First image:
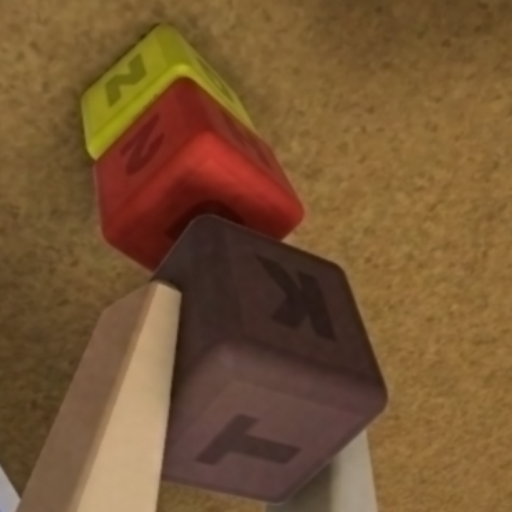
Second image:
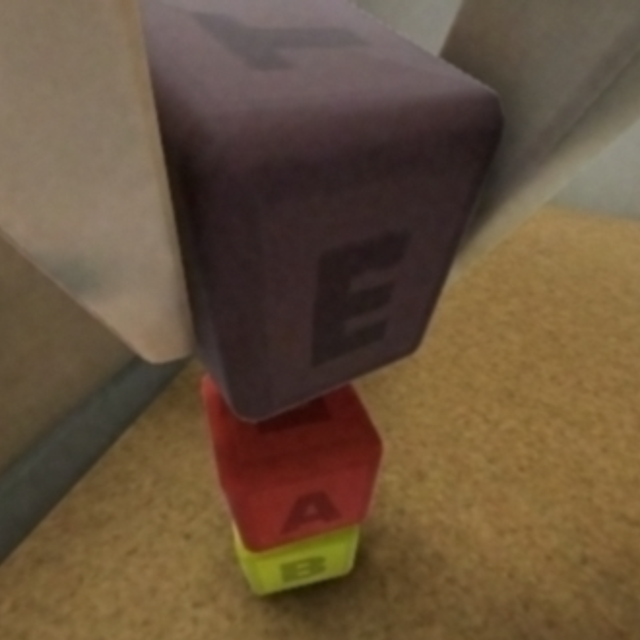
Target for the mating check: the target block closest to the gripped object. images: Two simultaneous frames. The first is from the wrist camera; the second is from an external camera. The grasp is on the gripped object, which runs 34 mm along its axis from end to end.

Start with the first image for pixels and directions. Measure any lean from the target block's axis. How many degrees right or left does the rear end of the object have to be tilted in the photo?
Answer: 6° right.
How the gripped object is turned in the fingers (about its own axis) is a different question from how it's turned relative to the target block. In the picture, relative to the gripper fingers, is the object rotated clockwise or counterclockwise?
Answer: It's rotated counterclockwise.
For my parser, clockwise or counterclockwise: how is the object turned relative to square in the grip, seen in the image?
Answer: counterclockwise
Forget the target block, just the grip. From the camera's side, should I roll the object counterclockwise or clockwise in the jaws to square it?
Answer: clockwise
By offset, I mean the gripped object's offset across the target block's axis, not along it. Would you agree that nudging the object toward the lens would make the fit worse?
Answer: No
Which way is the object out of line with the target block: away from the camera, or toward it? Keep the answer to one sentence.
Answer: It is out of line away from the camera.
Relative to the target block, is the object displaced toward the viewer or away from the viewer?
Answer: Away from the viewer
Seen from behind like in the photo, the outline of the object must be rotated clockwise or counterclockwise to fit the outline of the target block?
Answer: clockwise
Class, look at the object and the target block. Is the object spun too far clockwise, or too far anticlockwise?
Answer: anticlockwise
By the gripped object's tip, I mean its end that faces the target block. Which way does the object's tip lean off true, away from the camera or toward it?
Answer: Toward
